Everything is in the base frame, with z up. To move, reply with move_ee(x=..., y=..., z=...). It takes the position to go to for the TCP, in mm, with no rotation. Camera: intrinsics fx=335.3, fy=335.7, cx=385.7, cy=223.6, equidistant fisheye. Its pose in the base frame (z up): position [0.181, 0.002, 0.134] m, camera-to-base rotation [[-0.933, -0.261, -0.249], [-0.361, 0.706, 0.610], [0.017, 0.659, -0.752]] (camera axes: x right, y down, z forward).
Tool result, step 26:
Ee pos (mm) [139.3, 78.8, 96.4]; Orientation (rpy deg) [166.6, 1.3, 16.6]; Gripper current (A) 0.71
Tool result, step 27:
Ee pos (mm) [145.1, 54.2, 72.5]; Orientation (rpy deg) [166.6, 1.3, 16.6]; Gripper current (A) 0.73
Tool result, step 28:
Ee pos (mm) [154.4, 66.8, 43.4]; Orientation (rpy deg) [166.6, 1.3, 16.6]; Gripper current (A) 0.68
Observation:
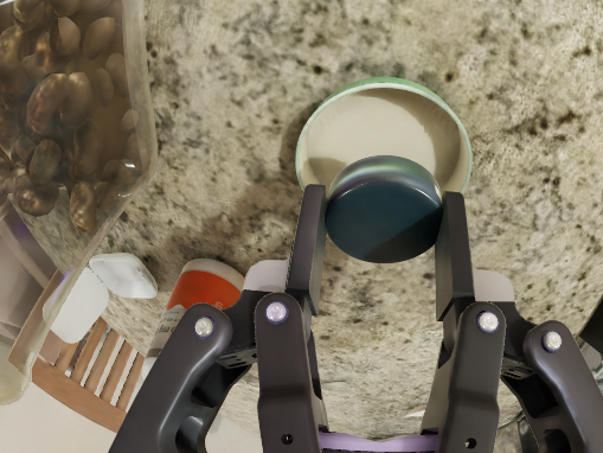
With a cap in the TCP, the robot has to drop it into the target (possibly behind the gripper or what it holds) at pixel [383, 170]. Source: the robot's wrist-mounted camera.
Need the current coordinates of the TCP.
[154.4, 66.8, 43.4]
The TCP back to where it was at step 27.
move_ee(x=145.1, y=54.2, z=72.5)
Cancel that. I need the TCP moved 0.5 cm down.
move_ee(x=154.4, y=66.8, z=38.4)
